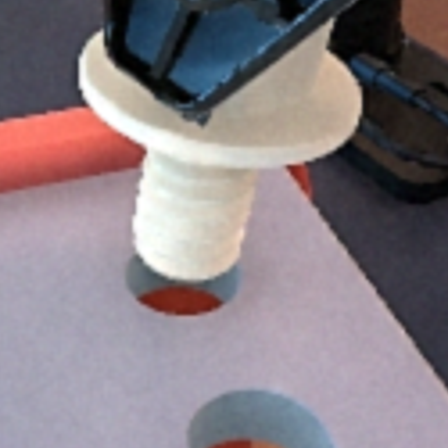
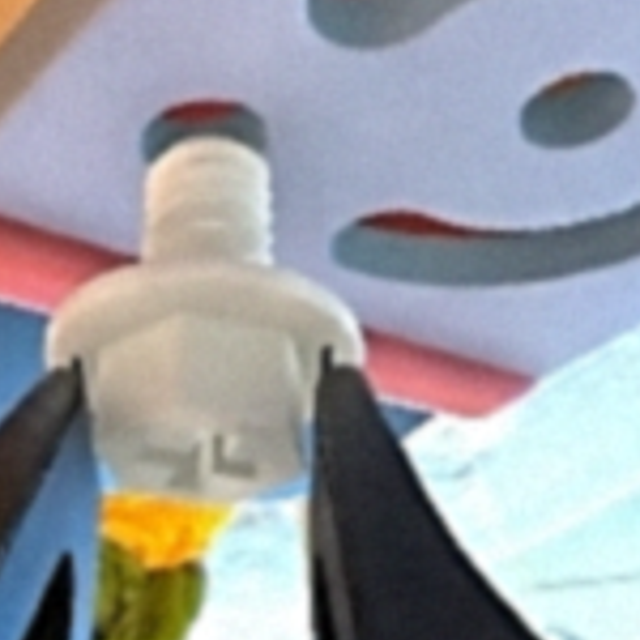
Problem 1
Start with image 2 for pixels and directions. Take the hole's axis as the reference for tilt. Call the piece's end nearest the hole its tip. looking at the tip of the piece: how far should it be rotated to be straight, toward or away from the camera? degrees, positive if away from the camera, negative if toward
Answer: -6°
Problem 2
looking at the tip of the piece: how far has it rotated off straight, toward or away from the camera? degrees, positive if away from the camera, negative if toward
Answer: +6°
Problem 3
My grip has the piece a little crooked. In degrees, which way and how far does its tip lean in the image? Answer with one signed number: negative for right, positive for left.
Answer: -6°
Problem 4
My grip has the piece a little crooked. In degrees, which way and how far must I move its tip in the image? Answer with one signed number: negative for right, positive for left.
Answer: 6°
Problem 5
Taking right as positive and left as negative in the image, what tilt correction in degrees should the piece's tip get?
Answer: -6°
